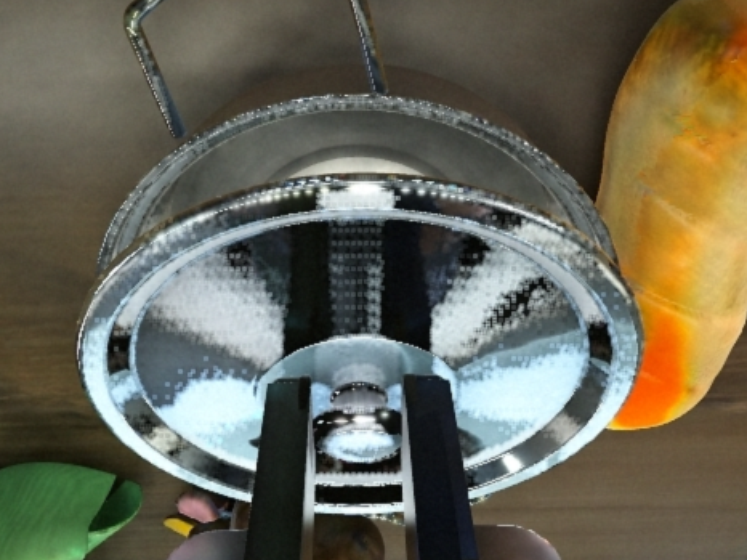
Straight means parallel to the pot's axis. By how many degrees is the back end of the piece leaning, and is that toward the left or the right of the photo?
2°, toward the right.
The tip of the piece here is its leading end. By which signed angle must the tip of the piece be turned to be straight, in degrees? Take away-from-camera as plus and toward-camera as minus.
+9°
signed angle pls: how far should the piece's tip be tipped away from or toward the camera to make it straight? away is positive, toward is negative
+9°
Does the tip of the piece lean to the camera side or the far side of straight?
It leans to the camera side, by 9°.
